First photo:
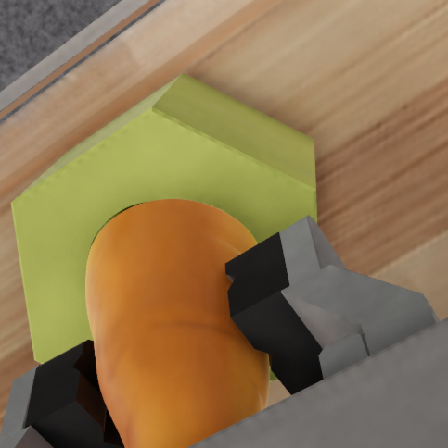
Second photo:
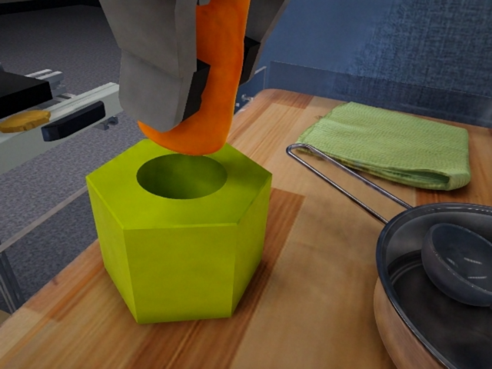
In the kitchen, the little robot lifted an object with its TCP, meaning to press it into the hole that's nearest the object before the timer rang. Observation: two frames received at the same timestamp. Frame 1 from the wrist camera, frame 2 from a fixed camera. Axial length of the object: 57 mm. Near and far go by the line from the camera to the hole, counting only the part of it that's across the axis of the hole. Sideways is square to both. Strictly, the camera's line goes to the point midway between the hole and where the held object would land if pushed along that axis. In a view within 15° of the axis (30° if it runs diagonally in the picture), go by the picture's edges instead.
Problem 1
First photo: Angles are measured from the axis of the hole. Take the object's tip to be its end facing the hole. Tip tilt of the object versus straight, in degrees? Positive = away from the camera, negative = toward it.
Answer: -9°
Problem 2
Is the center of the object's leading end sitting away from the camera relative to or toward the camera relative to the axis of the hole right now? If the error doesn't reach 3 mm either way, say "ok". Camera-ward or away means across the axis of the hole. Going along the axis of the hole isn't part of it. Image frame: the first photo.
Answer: Toward
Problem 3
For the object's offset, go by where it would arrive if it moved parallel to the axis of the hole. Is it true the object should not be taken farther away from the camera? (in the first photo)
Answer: No
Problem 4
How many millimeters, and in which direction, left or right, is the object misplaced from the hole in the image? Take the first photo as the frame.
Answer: 1.1 mm, right
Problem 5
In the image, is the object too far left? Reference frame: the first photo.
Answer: No
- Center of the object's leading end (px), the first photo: (175, 275)
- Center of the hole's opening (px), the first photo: (167, 280)
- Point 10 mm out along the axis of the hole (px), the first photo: (159, 300)
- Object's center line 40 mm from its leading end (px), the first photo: (180, 434)
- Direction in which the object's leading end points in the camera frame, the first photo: [-0.04, -0.54, 0.84]
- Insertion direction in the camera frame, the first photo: [0.11, -0.34, 0.93]
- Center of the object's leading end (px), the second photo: (182, 129)
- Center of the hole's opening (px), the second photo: (182, 174)
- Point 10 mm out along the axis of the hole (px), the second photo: (181, 149)
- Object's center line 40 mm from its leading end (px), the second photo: (209, 15)
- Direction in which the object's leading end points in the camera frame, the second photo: [-0.30, 0.74, 0.60]
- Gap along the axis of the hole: 14.1 mm
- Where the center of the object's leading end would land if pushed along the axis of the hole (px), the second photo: (183, 163)
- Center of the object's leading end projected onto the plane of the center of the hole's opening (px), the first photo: (185, 249)
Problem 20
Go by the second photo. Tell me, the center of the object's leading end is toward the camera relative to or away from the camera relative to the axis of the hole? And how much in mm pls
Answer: Away, 7.4 mm
